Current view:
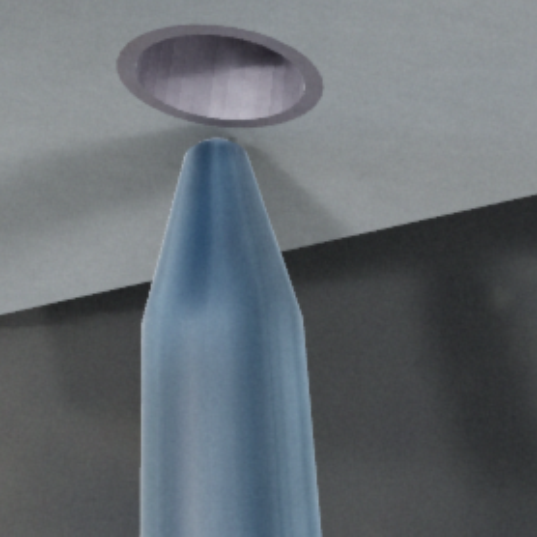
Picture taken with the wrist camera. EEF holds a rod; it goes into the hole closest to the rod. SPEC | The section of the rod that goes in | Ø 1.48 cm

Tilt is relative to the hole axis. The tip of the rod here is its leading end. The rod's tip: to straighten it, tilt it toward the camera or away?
Toward, by 9°.
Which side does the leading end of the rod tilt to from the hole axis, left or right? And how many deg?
Left, 8 deg
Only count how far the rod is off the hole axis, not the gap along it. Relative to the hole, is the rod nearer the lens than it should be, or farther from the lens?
Farther
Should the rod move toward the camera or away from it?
toward
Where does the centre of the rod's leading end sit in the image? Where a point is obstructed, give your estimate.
[215, 149]
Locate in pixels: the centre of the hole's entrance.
[219, 79]
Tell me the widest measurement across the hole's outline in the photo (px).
171 px
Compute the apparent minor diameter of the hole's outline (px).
82 px
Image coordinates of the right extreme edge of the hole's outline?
[304, 90]
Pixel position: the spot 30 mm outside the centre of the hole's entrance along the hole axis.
[176, 398]
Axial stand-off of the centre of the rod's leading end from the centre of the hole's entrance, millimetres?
1.9 mm
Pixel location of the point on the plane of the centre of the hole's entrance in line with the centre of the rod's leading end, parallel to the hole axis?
[217, 132]
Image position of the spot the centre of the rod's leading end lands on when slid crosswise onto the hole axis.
[217, 97]
